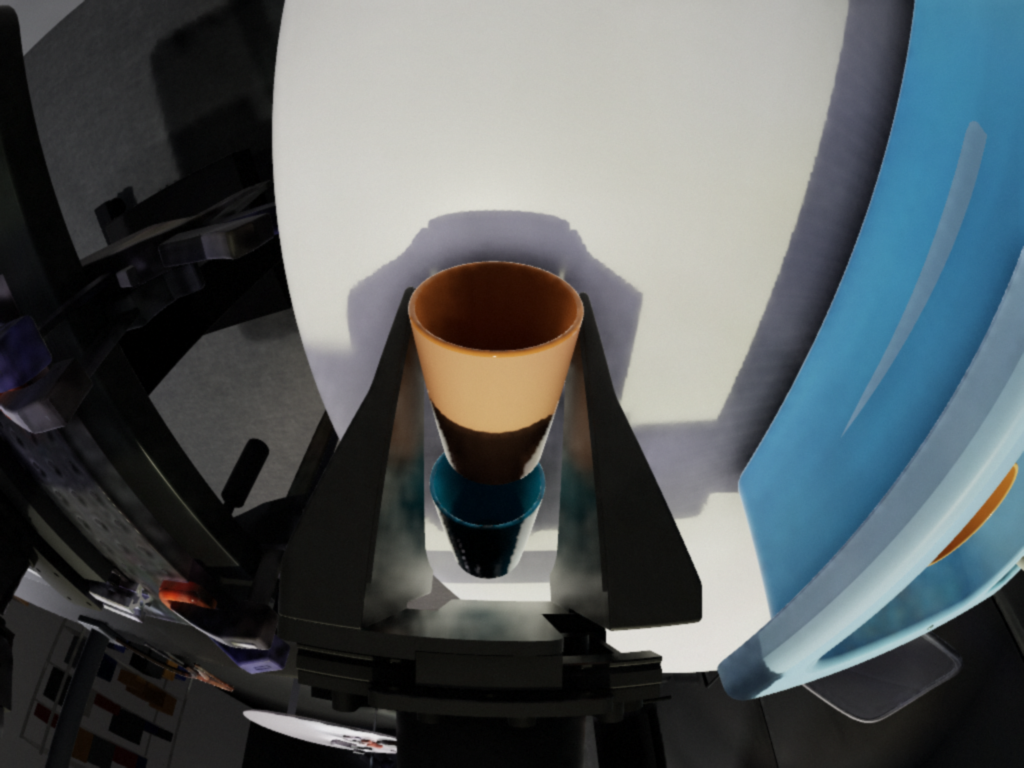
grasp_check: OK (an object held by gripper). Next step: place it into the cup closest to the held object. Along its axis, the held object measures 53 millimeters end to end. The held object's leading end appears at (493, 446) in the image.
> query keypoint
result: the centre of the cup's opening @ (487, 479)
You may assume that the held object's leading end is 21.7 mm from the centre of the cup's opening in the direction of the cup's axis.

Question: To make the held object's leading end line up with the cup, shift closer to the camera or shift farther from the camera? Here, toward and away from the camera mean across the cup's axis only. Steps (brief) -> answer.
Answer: Leading end at (493, 446), cup at (487, 479)
Gap along the axis ≈ 21.7 mm
Pushed straight in, it lands at (492, 487)
Its miss has a component of 8.8 px closer to the camera
Scale that way ≈ 2.29 px/mm
Offset = 8.8 / 2.29 = 3.8 mm
Final answer: Farther
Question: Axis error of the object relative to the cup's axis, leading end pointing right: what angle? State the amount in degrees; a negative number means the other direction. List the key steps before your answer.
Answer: Leading end at (493, 446)
50 mm back along its center line: (496, 309)
If it were straight, that would be at (495, 306)
The difference has a component of 0.1 px right
At about 4.23 px/mm, that's 0.1 / 4.23 = 0.0 mm
Its tail end leans asin(0.0 / 50) = 0° that way
Final answer: 0
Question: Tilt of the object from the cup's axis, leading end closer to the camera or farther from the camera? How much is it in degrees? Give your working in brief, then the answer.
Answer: Leading end at (493, 446)
50 mm back along its center line: (496, 309)
If it were straight, that would be at (495, 306)
The difference has a component of 2.5 px closer to the camera
At about 2.17 px/mm, that's 2.5 / 2.17 = 1.2 mm
Its tail end leans asin(1.2 / 50) = 1° that way, so its leading end points farther from the camera
Final answer: Farther, 1°
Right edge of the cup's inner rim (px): (541, 479)
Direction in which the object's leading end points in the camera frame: [-0.04, 0.74, 0.67]
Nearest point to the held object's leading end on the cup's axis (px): (487, 437)
